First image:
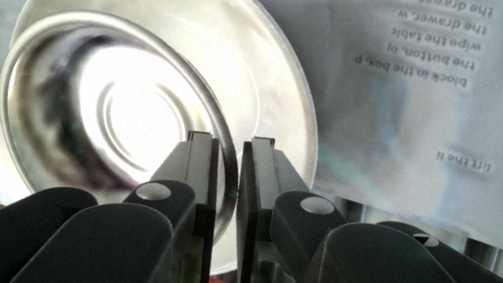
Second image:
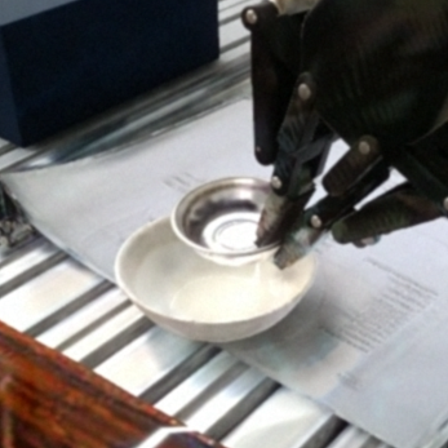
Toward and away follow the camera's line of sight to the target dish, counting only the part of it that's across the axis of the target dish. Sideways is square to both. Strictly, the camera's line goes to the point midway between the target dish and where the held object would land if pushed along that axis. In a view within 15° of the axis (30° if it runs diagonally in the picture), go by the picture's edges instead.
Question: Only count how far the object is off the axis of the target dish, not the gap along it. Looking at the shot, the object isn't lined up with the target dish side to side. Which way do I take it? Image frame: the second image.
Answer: Left

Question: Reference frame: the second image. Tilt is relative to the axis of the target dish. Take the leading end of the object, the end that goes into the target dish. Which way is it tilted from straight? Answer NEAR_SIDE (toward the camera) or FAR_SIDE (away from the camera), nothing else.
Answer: FAR_SIDE

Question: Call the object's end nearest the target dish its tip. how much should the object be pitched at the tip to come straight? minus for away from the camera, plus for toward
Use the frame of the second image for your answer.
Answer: +4°

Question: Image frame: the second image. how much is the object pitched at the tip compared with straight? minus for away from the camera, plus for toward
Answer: -4°

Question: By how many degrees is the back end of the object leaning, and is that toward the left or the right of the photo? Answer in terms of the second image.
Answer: 3°, toward the left.

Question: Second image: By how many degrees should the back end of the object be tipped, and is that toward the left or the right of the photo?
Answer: 3°, toward the right.
